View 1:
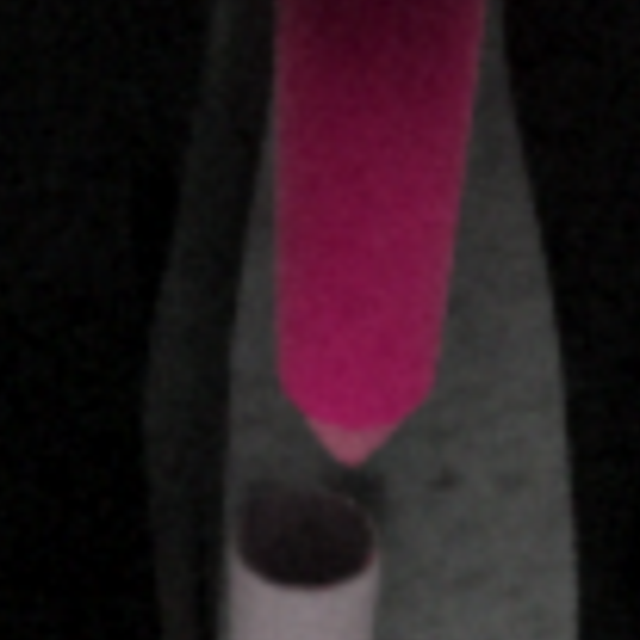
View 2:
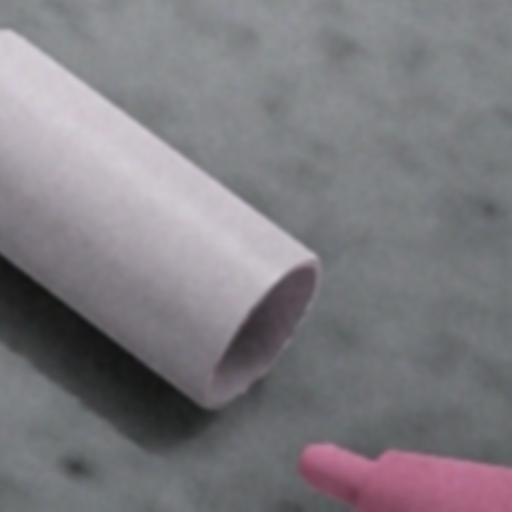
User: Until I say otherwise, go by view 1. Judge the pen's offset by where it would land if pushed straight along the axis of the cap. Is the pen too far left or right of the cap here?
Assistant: right
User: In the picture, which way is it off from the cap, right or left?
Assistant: right
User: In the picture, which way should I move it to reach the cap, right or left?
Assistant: left
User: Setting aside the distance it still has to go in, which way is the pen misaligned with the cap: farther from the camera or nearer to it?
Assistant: Farther
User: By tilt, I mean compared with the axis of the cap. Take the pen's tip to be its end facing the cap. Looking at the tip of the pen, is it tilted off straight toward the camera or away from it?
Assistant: Away
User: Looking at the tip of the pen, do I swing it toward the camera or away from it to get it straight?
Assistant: Toward
